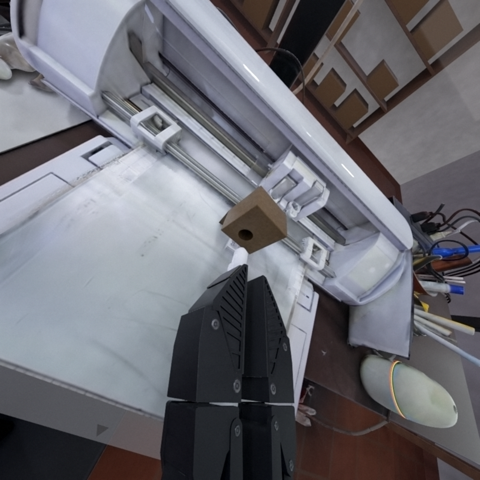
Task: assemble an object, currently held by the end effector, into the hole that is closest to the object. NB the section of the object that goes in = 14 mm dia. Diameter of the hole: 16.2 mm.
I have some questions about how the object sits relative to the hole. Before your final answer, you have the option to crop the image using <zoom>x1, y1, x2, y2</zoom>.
<zoom>190, 190, 290, 290</zoom>
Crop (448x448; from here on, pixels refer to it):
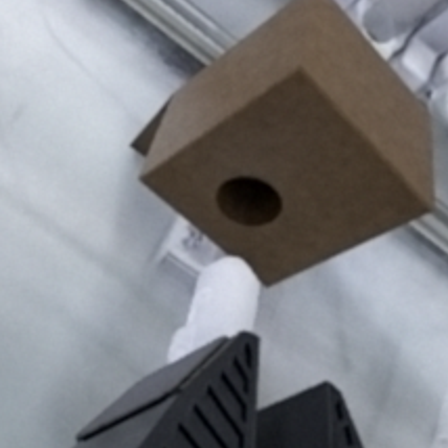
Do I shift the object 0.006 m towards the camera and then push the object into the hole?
No. Tilt the object's rear end 8 deg towards the camera, pivoting on its leading end. Then make that move, and slide it straight in.
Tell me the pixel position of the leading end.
[233, 264]
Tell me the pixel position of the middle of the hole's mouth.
[248, 202]
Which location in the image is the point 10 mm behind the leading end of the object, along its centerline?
[225, 301]
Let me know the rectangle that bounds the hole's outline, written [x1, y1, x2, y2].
[215, 176, 282, 226]
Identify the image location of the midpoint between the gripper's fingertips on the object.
[241, 389]
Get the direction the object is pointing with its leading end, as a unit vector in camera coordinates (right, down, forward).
[0.19, -0.79, 0.59]
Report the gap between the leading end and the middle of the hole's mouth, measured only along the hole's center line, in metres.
0.015
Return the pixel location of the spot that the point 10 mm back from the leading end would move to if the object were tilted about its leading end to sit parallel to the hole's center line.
[225, 297]
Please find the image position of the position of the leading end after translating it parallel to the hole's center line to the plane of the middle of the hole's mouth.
[244, 219]
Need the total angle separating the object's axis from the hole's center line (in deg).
8
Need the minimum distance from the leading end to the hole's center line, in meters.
0.006
